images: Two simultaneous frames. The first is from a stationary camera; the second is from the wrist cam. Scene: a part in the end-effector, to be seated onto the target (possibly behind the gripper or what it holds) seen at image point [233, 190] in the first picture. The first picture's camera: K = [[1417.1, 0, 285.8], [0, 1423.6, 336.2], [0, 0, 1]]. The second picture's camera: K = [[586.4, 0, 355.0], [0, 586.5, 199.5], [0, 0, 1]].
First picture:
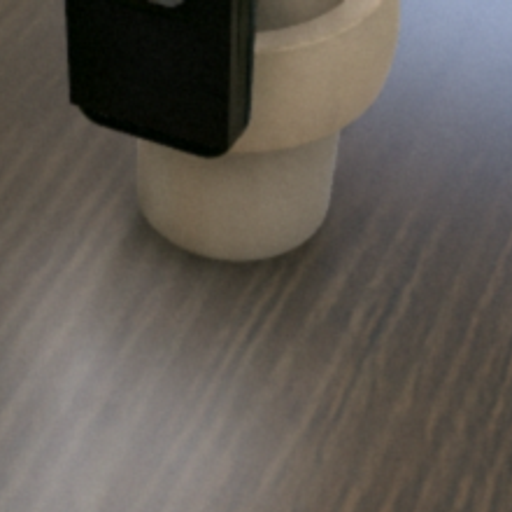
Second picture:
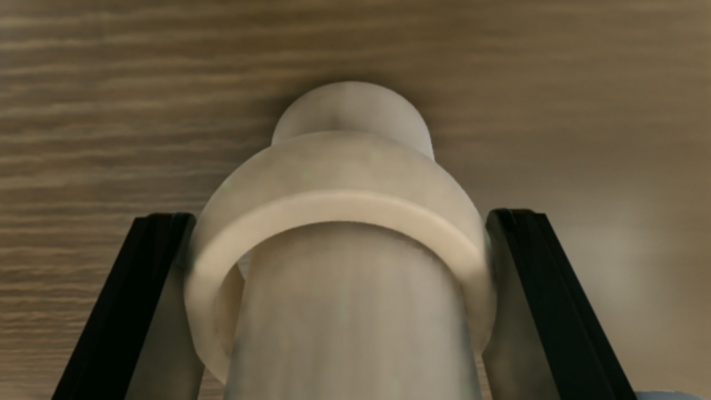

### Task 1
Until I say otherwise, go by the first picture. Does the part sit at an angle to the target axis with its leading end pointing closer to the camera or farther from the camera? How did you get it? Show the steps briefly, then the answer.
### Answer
If it were straight, the part would be seen about 52° from end-on
It's seen about 55° from end-on
Its tail end leans 55 - 52 = 3° farther from the camera, so its leading end points closer to the camera
Answer: closer

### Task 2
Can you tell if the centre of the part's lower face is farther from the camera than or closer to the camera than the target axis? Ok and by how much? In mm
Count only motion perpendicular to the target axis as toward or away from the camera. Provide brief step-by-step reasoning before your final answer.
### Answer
The first picture: leading end at x=242, y=63, target at x=233, y=190
The second picture: leading end at x=340, y=249, target at x=351, y=153
Let g be the gap along the axis, d the offset away from the first picture's camera, and s the offset to the right in the first picture
s ≈ -0.3 mm
In the first picture it looks 17.4 mm out along the axis: 0.73 g + 0.68 d = 17.4
In the second picture it looks -1.7 mm across the axis (right is positive): 0.93 d + 0.36 s = -1.7
Solving: g = 25.4 mm, d = -1.7 mm
Answer: 1.7 mm closer

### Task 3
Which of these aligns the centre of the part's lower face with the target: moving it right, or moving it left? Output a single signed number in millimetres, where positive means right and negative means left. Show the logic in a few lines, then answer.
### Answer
Leading end at x=242, y=63, target at x=233, y=190
Gap along the axis ≈ 25.4 mm
Pushed straight on, it lands at x=230, y=197
Its miss has a component of 2.1 px left
Scale that way ≈ 6.58 px/mm
Offset = 2.1 / 6.58 = 0.3 mm
Answer: 0.3

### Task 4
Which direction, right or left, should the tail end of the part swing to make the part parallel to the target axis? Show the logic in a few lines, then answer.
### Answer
Leading end at x=242, y=63
10 mm back along its center line: x=240, y=0
If it were straight, that would be at x=247, y=3
The difference has a component of 6.7 px left
At about 7.52 px/mm, that's 6.7 / 7.52 = 0.9 mm
Its tail end leans asin(0.9 / 10) = 5° that way, so its leading end points right
Answer: right
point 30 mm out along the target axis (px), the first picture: x=247, y=28
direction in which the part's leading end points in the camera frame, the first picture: [0.00, 0.69, 0.72]
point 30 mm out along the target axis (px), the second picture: x=352, y=269
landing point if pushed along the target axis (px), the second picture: x=342, y=155

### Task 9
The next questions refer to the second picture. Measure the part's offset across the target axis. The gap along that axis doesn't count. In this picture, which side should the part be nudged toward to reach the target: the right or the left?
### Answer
It should be nudged toward the right.

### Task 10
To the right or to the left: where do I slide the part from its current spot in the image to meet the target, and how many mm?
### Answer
To the right, 1.7 mm

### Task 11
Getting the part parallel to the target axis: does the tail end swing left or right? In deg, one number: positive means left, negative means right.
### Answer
1
